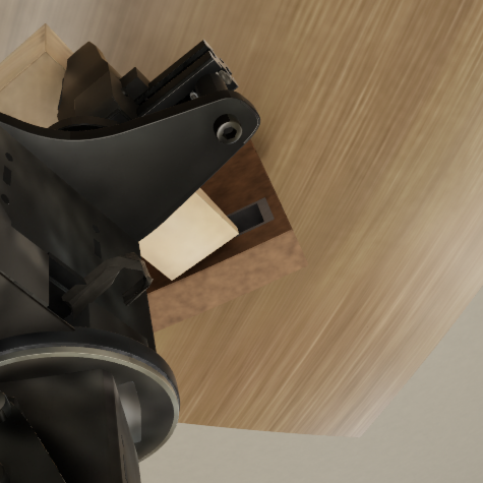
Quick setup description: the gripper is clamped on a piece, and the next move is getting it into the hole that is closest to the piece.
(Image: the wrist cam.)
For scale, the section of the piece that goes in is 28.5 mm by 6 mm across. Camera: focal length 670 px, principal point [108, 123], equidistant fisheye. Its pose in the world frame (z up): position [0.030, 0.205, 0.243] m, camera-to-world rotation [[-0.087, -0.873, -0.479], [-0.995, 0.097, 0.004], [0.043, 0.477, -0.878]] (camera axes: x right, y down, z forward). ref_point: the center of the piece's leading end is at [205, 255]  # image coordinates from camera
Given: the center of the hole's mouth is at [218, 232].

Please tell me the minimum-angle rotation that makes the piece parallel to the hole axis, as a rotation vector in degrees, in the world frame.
[0, -1, -14]
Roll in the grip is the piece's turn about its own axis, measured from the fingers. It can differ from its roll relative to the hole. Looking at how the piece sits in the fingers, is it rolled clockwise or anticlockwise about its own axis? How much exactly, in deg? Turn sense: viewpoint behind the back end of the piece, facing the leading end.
0°
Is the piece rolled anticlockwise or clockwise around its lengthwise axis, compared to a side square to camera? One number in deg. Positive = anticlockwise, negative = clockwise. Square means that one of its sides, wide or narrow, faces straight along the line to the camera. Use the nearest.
-21
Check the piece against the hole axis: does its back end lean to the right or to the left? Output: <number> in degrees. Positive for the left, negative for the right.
13
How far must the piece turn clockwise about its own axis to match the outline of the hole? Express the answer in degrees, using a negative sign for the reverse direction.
-1
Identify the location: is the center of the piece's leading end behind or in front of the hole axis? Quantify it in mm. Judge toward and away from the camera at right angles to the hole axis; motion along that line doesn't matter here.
In front, 16.3 mm
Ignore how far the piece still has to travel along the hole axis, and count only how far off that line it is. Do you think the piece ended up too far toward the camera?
Yes
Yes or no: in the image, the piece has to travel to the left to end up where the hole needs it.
No
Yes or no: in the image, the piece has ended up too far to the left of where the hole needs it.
Yes
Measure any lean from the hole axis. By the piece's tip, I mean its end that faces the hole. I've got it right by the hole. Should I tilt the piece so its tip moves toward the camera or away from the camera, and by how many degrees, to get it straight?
Tip away from the camera, 3°
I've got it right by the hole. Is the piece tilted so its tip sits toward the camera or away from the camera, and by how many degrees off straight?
Tip toward the camera, 3°
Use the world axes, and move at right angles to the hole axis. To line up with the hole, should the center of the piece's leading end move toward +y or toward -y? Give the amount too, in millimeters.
-y, 4.8 mm
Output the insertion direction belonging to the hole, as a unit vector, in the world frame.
[-0.92, -0.39, 0.00]
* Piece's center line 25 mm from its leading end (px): [158, 211]
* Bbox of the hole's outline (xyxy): [173, 203, 264, 260]
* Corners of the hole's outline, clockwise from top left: [173, 241], [257, 203], [264, 221], [178, 260]
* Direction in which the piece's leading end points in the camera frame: [0.66, 0.65, 0.37]
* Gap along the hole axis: 7.1 mm
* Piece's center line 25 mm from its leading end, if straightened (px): [174, 203]
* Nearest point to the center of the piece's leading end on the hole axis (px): [210, 218]
